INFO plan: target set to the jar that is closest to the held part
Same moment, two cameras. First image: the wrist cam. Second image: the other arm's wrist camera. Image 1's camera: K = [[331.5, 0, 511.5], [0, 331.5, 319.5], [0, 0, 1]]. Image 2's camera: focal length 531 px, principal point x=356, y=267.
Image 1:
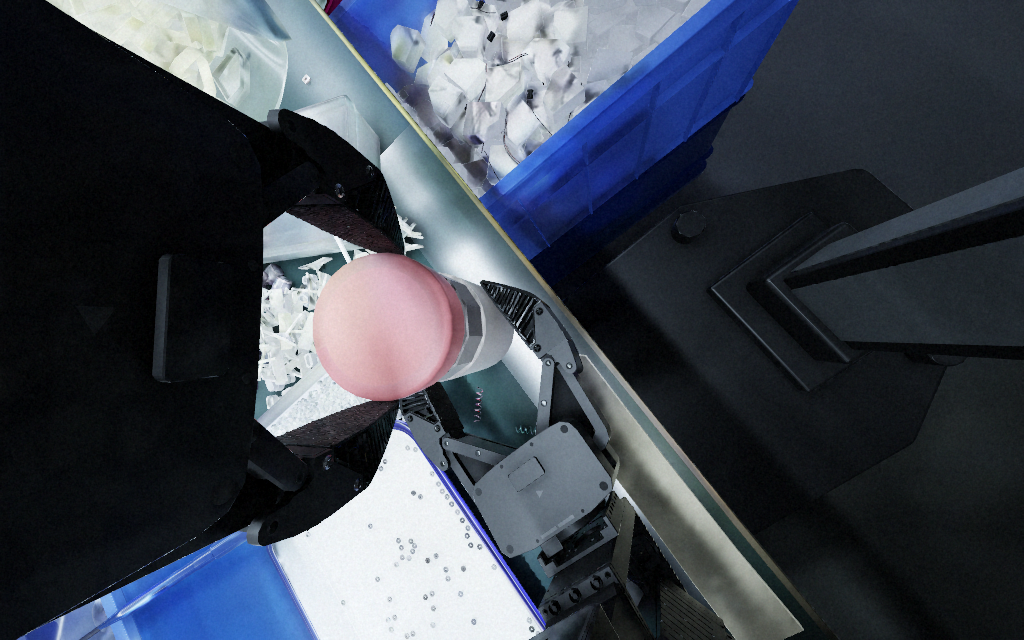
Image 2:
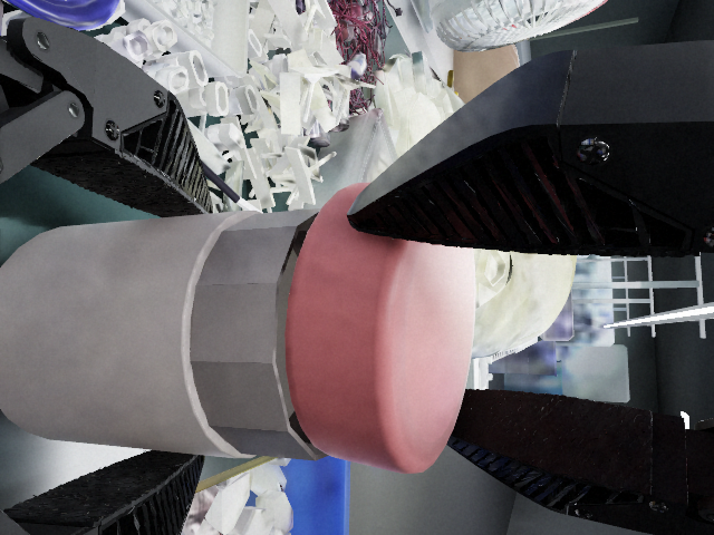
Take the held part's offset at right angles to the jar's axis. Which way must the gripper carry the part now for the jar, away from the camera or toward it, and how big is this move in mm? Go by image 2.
Toward the camera, 3.0 mm.
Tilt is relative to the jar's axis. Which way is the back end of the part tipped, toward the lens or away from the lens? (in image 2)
Toward the lens
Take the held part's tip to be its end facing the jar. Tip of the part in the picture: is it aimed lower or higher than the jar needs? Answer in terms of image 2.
higher
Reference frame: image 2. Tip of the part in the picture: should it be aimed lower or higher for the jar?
lower
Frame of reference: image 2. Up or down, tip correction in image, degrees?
Down 5°
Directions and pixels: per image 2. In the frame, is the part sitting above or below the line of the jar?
Above
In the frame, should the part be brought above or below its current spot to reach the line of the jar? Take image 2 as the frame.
Below
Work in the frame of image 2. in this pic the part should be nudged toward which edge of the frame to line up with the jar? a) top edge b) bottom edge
b
